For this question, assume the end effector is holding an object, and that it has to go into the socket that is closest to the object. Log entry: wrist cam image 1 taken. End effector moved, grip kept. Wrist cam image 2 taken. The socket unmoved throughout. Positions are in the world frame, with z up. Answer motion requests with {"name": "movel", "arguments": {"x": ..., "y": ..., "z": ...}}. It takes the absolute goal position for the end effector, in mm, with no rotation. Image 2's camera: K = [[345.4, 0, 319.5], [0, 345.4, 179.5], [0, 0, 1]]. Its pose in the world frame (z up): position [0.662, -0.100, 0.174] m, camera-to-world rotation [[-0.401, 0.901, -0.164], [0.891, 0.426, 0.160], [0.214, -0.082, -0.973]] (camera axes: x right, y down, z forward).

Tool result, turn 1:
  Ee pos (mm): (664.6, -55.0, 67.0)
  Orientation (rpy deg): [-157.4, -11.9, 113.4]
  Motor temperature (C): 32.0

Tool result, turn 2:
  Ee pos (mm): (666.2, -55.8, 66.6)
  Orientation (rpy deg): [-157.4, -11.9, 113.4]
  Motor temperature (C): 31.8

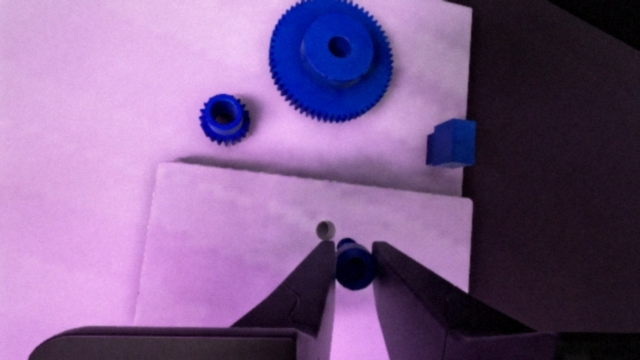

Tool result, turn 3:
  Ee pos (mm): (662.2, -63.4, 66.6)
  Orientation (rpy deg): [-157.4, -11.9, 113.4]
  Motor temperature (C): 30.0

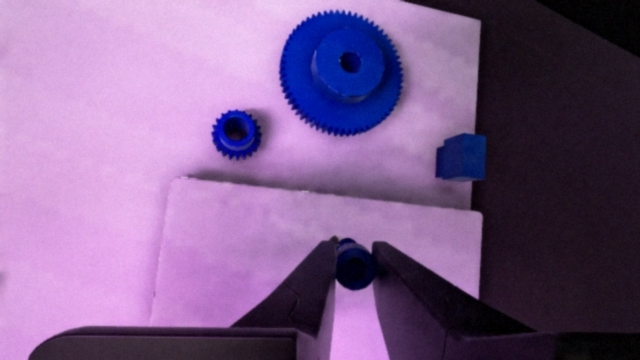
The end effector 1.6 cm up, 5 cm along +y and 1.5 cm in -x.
{"name": "movel", "arguments": {"x": 647.2, "y": -13.4, "z": 82.6}}
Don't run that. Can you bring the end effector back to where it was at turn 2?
{"name": "movel", "arguments": {"x": 666.2, "y": -55.8, "z": 66.6}}
